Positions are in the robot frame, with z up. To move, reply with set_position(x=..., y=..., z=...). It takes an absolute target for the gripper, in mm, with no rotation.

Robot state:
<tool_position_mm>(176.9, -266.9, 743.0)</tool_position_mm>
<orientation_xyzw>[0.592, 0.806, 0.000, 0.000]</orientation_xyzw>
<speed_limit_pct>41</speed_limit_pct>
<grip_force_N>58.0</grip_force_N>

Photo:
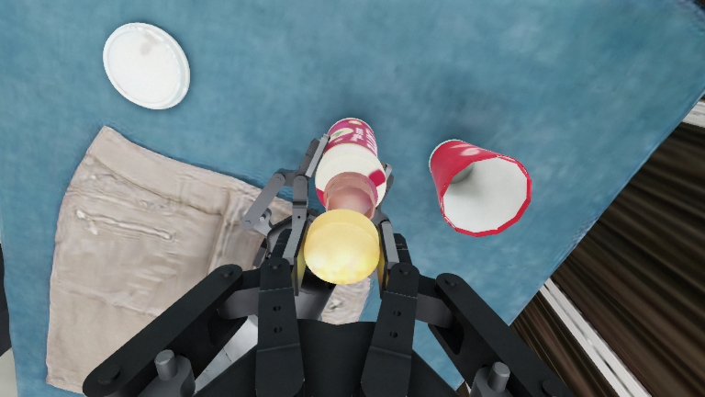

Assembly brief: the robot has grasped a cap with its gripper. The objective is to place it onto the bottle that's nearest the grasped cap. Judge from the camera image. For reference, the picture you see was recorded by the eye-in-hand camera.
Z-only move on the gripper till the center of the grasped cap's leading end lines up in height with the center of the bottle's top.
set_position(x=176.9, y=-266.9, z=703.8)
